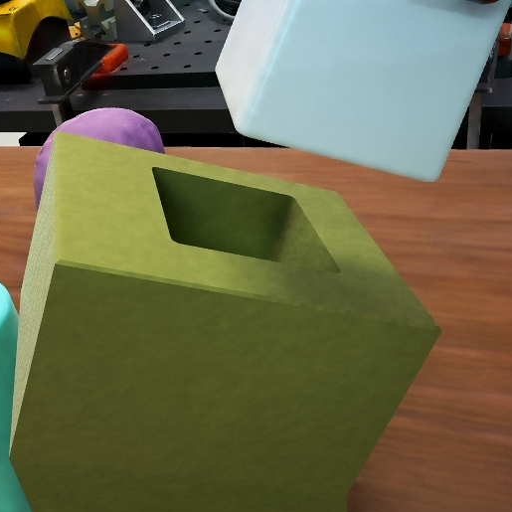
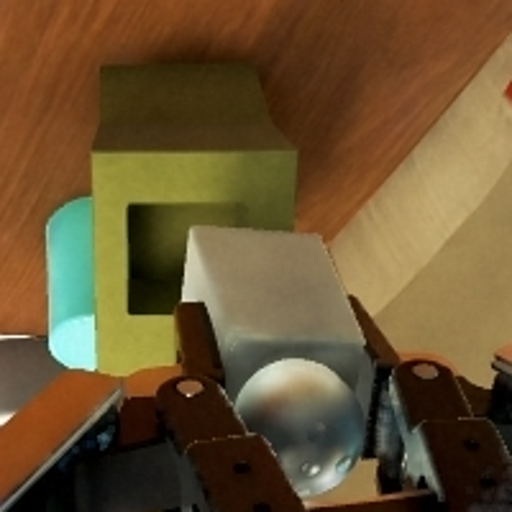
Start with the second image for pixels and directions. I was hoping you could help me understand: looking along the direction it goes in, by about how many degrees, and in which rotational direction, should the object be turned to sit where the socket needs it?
4.9° counterclockwise

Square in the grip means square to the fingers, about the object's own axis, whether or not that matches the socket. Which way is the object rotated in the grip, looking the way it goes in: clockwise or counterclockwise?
clockwise

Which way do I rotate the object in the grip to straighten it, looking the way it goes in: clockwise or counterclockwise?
counterclockwise

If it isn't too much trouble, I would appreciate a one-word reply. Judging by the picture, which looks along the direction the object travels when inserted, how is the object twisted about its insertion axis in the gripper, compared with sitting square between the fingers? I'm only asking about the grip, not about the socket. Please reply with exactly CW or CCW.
CW

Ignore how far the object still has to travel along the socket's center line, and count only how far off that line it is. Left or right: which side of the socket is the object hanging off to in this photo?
right

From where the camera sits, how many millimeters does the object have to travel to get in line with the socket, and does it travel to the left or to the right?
14.7 mm, to the left

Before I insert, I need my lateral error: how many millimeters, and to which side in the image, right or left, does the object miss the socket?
14.7 mm, right
